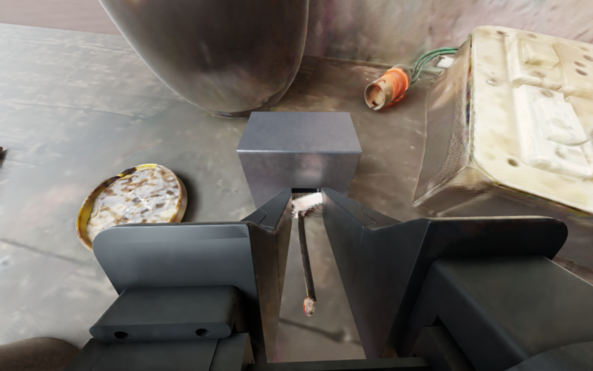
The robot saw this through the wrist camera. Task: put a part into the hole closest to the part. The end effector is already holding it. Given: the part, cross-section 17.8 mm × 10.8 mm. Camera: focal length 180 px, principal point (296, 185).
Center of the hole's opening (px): (304, 194)
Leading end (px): (306, 198)
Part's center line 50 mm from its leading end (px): (308, 291)
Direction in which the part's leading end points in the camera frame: [0.02, -0.70, 0.72]
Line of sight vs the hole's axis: 51.5 degrees
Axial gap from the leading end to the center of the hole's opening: 8.7 mm
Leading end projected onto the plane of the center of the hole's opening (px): (306, 187)
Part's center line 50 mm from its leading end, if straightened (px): (307, 293)
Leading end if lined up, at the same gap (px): (304, 204)

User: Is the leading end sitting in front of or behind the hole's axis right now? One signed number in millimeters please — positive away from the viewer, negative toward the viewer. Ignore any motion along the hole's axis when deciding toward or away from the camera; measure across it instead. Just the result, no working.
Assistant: -6.4

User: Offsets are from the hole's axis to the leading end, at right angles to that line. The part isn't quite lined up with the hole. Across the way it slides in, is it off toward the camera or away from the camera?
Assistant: toward

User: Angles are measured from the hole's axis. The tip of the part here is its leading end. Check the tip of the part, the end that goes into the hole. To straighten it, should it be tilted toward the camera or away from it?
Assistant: Toward the camera
